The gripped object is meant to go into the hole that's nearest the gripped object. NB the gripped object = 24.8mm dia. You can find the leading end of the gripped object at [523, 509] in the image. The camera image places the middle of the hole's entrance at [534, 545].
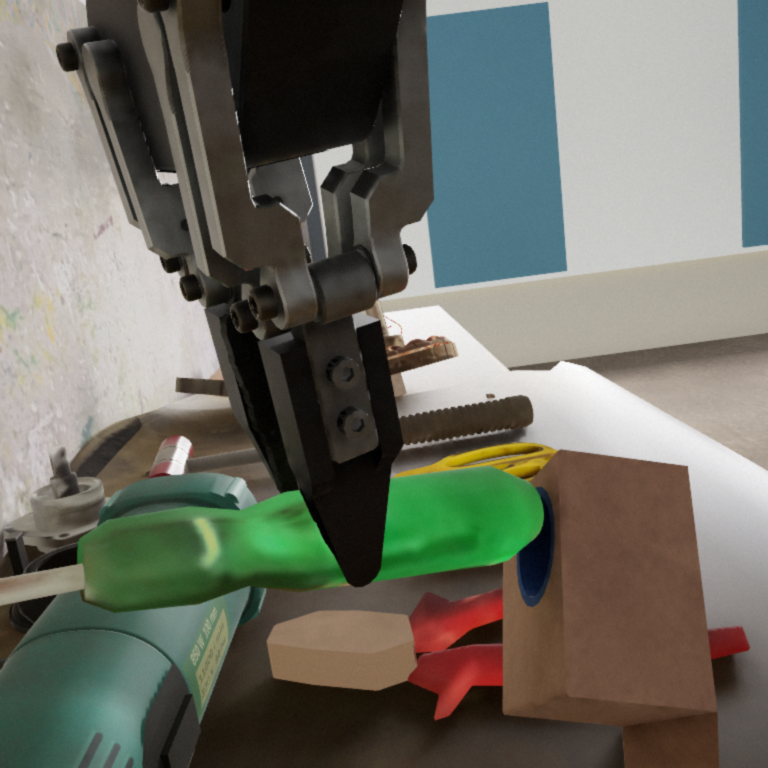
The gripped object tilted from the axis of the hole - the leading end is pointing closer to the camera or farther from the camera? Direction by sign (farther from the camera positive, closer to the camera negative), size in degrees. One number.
+22
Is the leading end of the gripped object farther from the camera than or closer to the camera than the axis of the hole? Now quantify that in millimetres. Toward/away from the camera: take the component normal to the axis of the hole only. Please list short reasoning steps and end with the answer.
Leading end at [523, 509], hole at [534, 545]
Gap along the axis ≈ 4.3 mm
Pushed straight in, it lands at [539, 511]
Its miss has a component of 2.5 px closer to the camera
Scale that way ≈ 1.19 px/mm
Offset = 2.5 / 1.19 = 2.1 mm
Final answer: 2.1 mm closer
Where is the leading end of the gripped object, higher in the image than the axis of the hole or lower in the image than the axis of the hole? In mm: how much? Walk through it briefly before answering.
Leading end at [523, 509], hole at [534, 545]
Gap along the axis ≈ 4.3 mm
Pushed straight in, it lands at [539, 511]
Its miss has a component of 34.6 px up in the image
Scale that way ≈ 3.85 px/mm
Offset = 34.6 / 3.85 = 9.0 mm
Final answer: 9.0 mm higher
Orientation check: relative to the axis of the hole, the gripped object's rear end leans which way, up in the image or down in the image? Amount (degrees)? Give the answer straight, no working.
13° down
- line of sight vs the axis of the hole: 72°
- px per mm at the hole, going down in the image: 3.9
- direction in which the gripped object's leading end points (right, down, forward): [0.87, -0.04, 0.48]
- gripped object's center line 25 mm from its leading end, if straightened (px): [430, 498]
